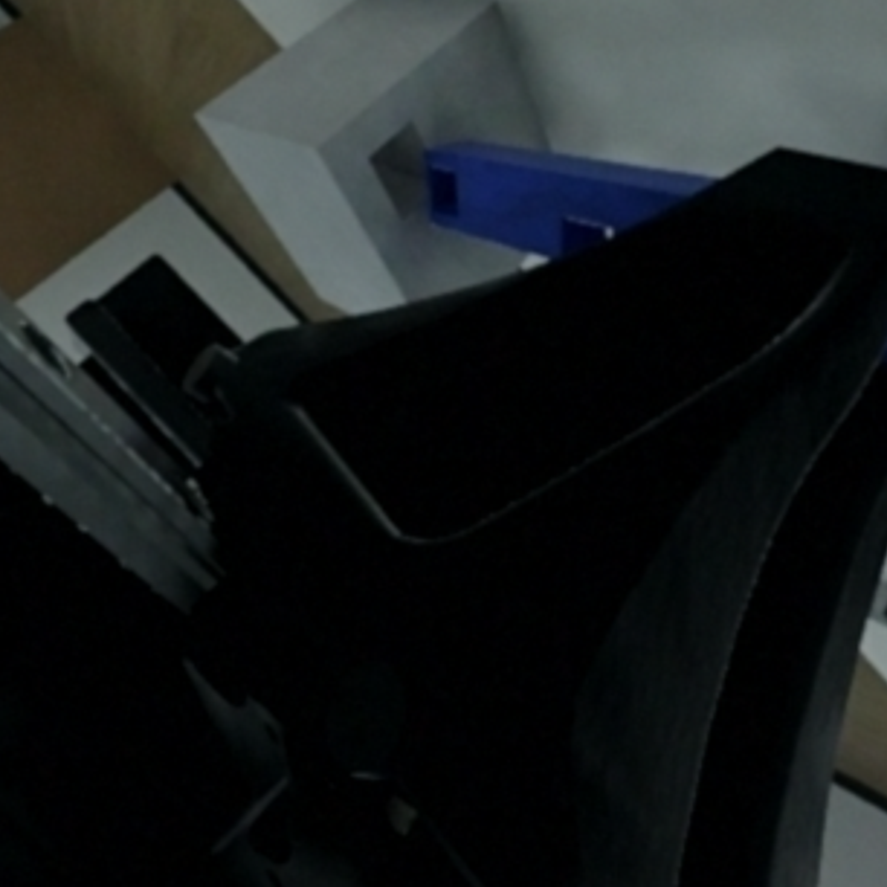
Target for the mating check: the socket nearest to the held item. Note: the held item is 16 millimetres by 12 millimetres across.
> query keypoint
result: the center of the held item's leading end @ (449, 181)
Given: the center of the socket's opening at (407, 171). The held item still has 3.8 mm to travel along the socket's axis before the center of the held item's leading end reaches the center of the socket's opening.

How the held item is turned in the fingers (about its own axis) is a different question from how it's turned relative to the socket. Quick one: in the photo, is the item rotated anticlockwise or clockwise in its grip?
It's rotated clockwise in its grip.

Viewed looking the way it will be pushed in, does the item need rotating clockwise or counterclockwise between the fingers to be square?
counterclockwise

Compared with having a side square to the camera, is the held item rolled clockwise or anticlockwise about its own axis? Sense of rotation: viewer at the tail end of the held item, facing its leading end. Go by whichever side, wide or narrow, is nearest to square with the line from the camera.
Anticlockwise

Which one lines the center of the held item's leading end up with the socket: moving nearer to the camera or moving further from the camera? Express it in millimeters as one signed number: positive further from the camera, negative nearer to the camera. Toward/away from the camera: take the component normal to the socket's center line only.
-8.7

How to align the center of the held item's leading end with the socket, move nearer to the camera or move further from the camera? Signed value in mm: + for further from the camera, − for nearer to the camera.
-8.7

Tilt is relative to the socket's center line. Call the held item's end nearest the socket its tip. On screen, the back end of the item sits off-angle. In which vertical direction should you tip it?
Down

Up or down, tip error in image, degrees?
Down 1.8°

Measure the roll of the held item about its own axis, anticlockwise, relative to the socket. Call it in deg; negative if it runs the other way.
-27.2

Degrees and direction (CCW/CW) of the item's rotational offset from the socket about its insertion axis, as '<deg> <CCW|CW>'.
27.2 CW

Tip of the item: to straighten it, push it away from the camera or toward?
Toward

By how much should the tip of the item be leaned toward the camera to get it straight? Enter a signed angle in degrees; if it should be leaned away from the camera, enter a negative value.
6.3°
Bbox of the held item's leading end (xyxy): [422, 139, 474, 224]
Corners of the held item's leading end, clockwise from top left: (422, 148), (468, 139), (474, 211), (429, 224)
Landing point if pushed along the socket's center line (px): (437, 177)
